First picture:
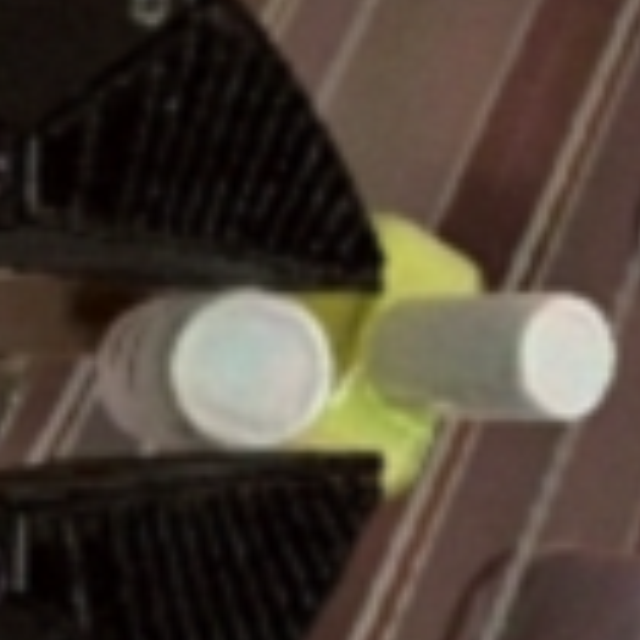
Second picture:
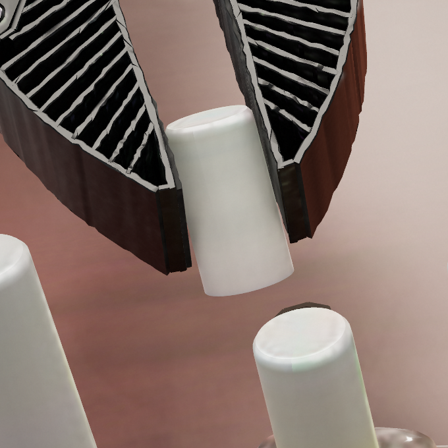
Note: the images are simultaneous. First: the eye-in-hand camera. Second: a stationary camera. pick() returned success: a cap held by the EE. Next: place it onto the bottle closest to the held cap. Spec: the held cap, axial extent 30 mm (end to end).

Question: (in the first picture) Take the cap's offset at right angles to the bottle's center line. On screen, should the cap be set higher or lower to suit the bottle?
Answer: higher

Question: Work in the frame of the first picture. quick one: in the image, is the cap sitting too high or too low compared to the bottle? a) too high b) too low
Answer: b

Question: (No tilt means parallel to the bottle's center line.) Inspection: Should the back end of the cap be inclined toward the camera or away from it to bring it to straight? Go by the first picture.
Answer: The back end should be inclined 16.8° away from the camera.

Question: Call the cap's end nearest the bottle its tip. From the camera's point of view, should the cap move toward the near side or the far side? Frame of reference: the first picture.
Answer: Toward the near side.
